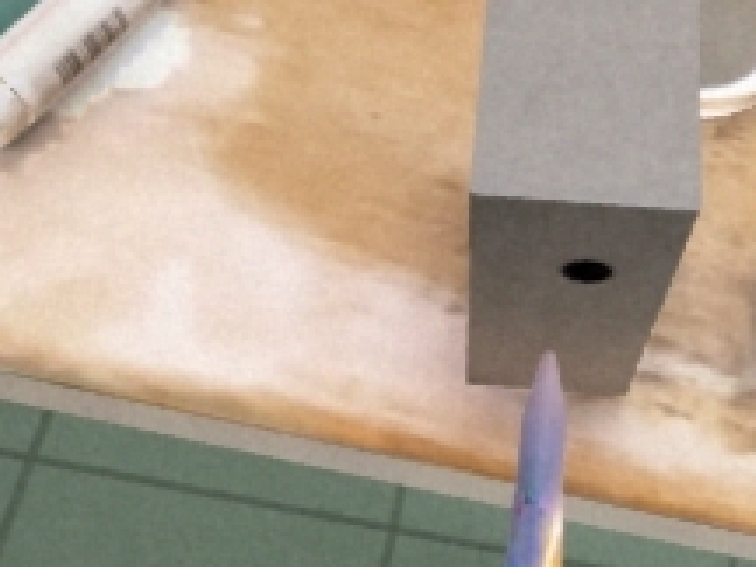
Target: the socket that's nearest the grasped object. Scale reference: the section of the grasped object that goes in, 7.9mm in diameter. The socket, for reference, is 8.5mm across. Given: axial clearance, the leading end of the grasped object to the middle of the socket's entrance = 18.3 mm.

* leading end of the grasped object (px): (549,353)
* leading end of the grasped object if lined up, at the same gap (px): (583,375)
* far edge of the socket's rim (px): (586,282)
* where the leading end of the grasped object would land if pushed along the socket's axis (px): (554,246)
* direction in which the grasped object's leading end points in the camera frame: [0.06, -0.88, 0.46]

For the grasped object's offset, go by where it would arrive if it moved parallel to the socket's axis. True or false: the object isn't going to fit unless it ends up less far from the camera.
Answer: False

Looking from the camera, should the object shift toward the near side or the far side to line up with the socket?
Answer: Far side
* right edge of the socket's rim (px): (613,272)
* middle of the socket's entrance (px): (587,271)
